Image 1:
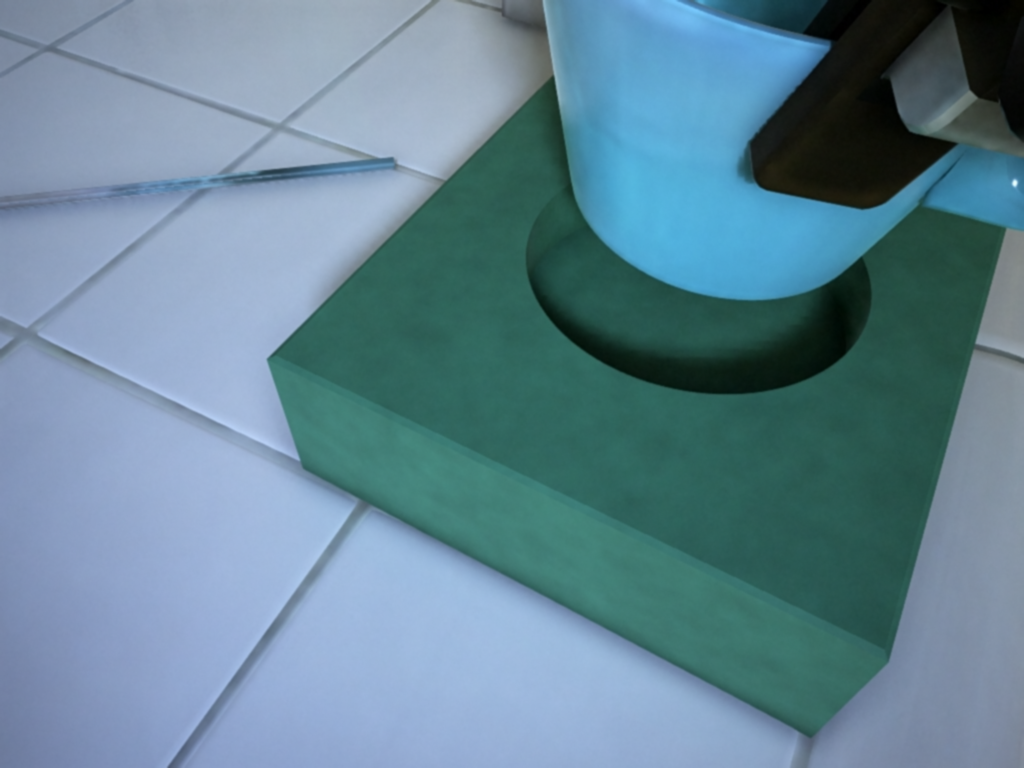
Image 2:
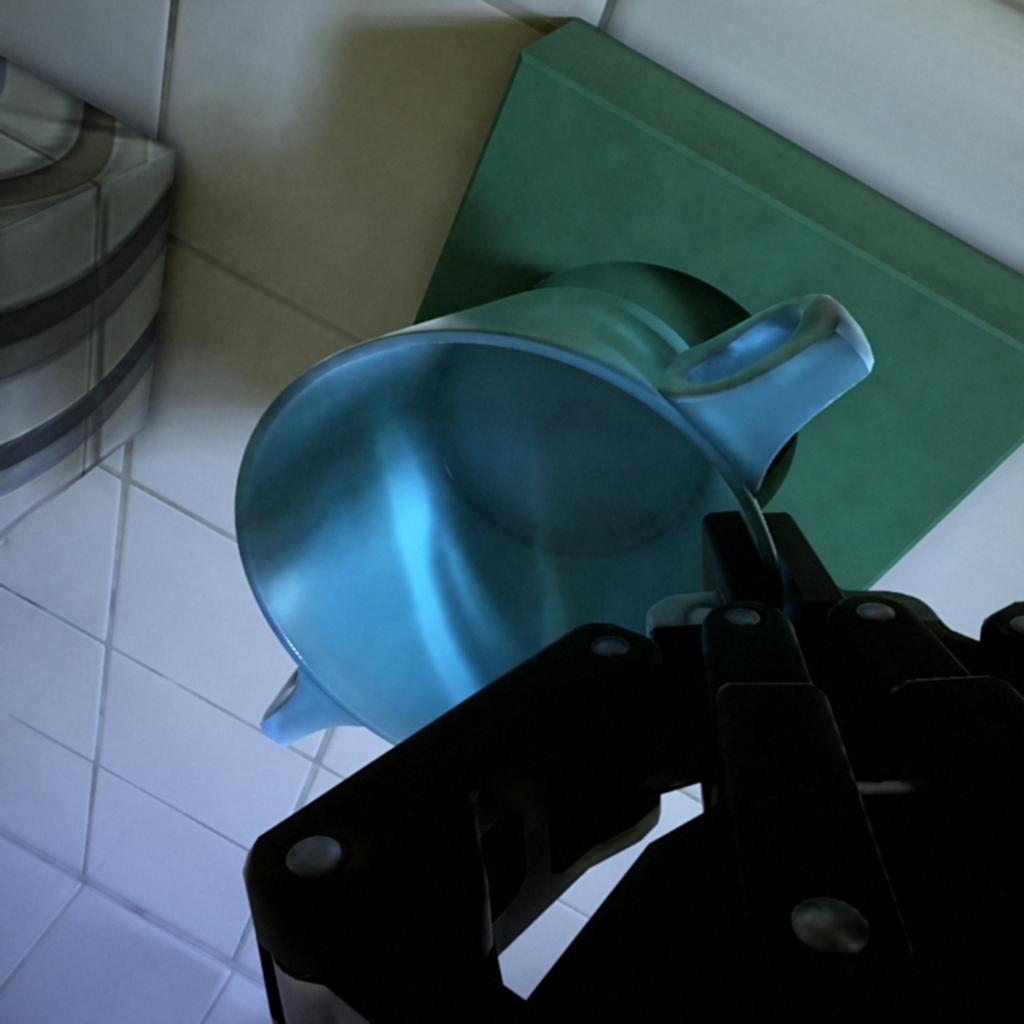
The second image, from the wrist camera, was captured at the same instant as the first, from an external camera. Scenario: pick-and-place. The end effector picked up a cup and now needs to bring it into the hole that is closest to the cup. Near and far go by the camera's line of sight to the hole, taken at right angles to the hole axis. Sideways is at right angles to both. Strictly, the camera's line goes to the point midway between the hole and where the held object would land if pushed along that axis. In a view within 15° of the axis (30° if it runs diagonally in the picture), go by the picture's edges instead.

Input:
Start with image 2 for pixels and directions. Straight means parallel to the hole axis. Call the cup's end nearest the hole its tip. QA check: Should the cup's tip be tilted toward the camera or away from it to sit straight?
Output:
The tip should be tilted 4° toward the camera.
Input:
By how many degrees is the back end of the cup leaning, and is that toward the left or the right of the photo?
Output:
3°, toward the right.
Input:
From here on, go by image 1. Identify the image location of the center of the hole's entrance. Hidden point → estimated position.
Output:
(695, 260)
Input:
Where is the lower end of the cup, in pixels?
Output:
(717, 191)
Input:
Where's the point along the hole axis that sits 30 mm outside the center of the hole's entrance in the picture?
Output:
(724, 147)
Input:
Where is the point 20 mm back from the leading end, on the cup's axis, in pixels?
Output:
(743, 116)
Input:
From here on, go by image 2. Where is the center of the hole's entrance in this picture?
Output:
(628, 418)
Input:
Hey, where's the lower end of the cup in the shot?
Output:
(572, 423)
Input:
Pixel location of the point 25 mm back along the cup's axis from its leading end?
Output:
(546, 479)
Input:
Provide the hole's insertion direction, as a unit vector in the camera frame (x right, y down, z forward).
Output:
[0.34, -0.56, 0.75]
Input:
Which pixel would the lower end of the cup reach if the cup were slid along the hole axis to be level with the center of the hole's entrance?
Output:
(586, 399)
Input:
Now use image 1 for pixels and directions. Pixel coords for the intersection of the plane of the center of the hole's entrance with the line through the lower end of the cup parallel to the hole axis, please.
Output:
(707, 231)
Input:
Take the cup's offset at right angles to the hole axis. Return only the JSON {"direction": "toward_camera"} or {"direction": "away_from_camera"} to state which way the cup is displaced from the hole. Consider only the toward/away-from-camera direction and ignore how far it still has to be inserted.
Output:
{"direction": "away_from_camera"}
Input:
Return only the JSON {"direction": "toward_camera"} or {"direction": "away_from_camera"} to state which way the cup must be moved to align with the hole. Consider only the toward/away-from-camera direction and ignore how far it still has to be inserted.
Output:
{"direction": "toward_camera"}
